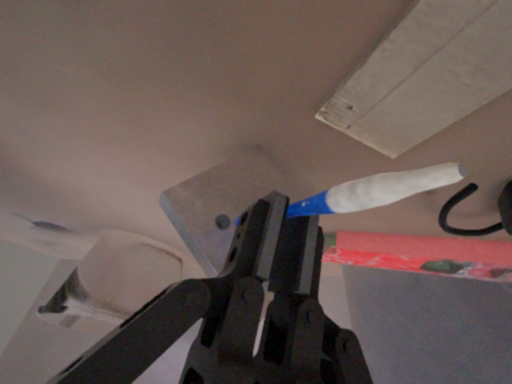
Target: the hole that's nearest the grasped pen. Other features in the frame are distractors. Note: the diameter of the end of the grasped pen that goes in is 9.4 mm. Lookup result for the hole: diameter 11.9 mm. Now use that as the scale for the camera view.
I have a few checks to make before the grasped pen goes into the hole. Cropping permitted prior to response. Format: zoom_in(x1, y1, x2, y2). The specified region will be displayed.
zoom_in(170, 180, 270, 280)
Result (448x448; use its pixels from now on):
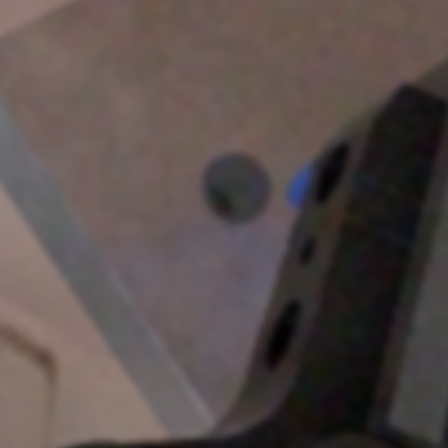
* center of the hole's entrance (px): [237, 187]
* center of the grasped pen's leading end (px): [290, 197]
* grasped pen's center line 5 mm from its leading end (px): [300, 195]
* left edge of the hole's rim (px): [201, 183]
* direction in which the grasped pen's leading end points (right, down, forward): [-0.39, 0.18, 0.90]
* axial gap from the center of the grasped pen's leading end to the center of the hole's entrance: 3.2 mm
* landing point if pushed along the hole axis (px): [283, 202]
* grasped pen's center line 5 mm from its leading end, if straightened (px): [302, 189]
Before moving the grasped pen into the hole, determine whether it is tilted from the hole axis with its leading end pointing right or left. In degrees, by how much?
Can't tell exactly from this view: somewhere between 20° left and 9° right. I'd look again from closer, or from another side.
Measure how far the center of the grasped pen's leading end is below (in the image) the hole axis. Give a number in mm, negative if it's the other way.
+1.4
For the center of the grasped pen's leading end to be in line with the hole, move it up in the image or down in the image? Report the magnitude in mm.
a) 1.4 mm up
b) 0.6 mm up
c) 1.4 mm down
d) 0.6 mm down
a
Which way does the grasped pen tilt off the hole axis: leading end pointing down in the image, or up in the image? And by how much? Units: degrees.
Unclear from this view: probably between 22° up and 7° down. A closer look or another angle would help.
